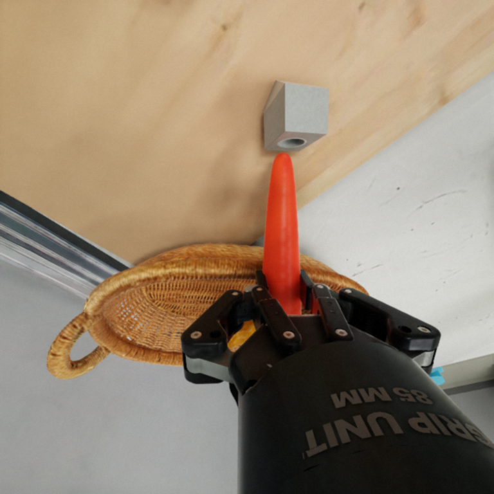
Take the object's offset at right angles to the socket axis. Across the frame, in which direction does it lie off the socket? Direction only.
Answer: left

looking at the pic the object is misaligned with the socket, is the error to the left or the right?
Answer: to the left

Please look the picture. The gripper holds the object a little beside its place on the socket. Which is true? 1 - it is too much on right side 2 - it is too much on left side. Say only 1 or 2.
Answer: 2

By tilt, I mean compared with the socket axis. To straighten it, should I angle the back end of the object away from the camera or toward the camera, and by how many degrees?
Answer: Toward the camera, 7 degrees

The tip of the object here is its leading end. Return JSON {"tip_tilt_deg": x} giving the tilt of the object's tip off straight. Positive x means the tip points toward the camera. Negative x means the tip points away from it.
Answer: {"tip_tilt_deg": 7}
